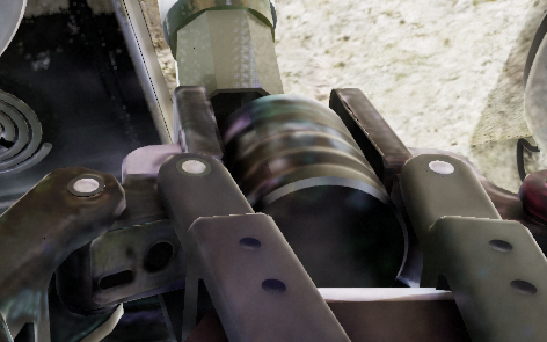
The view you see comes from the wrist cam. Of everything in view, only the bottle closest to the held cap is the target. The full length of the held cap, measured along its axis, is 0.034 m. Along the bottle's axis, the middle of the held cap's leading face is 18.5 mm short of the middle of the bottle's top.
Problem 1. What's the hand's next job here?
Tilt the held cap's rear end 5° left and 26° farther from the camera, pivoting on its leading end. Move the held cap 0.85 cm left and 0.85 cm farther from the camera. Then slide it straight on.
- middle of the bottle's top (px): [234, 120]
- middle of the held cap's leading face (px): [279, 159]
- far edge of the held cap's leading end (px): [291, 218]
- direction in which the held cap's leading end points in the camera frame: [-0.02, -0.40, 0.92]
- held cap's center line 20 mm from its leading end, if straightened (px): [295, 244]
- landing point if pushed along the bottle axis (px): [266, 92]
